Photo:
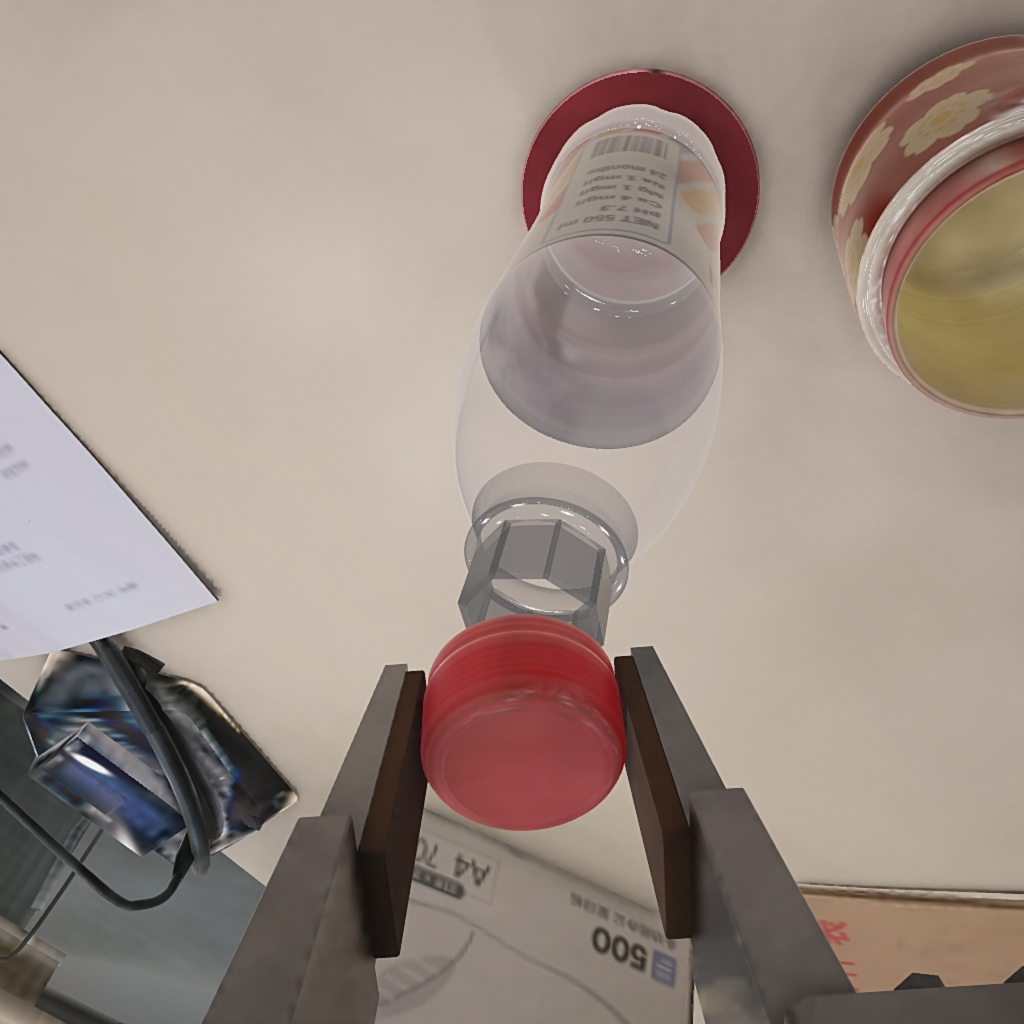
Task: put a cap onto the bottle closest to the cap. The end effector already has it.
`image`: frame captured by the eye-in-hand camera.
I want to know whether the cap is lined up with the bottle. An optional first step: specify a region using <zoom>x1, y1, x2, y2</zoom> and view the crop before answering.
<zoom>370, 560, 710, 900</zoom>
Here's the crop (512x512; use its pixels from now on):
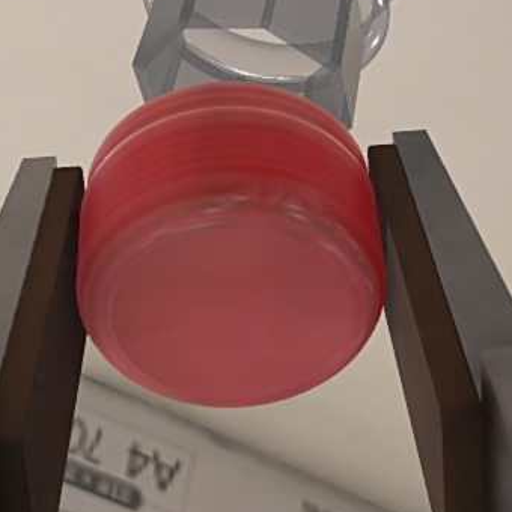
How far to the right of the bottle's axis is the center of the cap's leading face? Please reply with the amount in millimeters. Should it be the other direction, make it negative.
1.0
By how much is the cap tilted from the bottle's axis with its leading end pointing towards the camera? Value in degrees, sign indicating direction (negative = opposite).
-13
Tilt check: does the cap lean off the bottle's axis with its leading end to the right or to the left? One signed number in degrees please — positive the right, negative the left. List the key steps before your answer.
Leading end at (228, 192)
10 mm back along its center line: (230, 257)
If it were straight, that would be at (210, 267)
The difference has a component of 16.9 px to the right
At about 9.44 px/mm, that's 16.9 / 9.44 = 1.8 mm
Its tail end leans asin(1.8 / 10) = 10° that way, so its leading end points to the left
Answer: -10
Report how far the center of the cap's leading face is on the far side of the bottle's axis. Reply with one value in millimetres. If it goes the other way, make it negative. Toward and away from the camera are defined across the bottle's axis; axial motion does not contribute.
2.6
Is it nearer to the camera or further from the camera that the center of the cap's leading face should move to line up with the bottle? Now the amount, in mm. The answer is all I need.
Nearer, 2.6 mm
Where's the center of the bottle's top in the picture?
(242, 96)
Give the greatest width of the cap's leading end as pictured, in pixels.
281 px
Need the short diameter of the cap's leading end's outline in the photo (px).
214 px
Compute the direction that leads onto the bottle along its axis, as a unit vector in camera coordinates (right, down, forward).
[0.20, -0.64, 0.74]
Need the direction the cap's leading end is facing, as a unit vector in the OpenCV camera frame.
[-0.01, -0.49, 0.87]
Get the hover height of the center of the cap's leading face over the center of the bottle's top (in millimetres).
12.1 mm
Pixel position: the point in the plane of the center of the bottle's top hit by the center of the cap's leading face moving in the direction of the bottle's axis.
(247, 112)
